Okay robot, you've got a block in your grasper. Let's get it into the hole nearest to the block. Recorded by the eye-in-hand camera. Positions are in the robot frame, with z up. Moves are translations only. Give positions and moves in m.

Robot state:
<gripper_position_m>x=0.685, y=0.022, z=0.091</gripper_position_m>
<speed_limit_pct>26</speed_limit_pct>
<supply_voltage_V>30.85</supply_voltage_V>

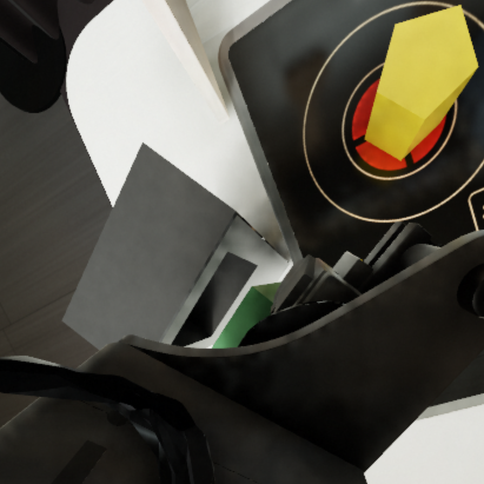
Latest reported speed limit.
26%
